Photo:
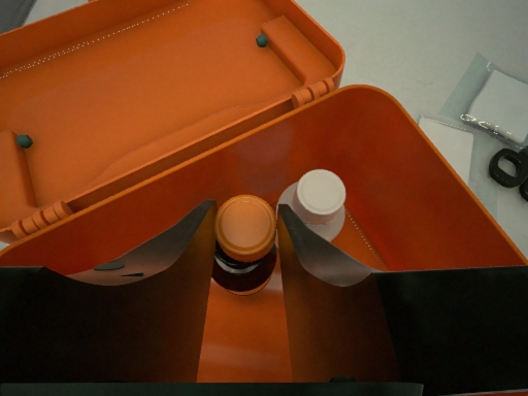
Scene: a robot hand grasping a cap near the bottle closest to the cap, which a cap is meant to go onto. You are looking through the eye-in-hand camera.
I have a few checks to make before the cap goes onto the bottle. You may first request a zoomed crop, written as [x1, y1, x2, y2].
[190, 170, 300, 280]
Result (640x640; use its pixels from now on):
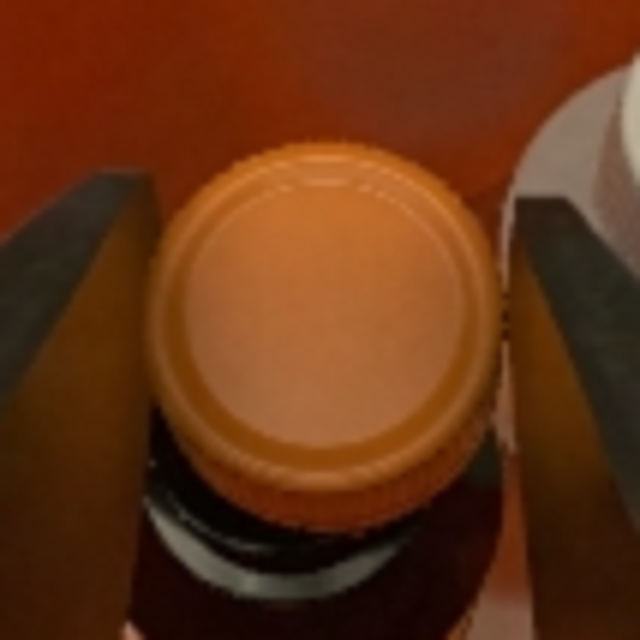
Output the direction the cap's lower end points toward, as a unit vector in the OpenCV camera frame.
[-0.01, 0.32, 0.95]
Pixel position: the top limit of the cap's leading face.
(333, 194)
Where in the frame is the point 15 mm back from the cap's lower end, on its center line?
(323, 315)
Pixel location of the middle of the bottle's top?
(277, 423)
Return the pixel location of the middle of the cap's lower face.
(330, 357)
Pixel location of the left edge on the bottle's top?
(144, 422)
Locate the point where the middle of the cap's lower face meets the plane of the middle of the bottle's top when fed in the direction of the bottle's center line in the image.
(335, 391)
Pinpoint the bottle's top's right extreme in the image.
(410, 423)
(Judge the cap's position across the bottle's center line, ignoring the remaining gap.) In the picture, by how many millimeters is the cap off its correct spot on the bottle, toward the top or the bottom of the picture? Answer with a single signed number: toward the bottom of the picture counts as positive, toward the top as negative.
-3.0 mm
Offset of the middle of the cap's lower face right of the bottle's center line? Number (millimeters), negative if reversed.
5.2
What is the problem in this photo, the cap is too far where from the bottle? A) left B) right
B
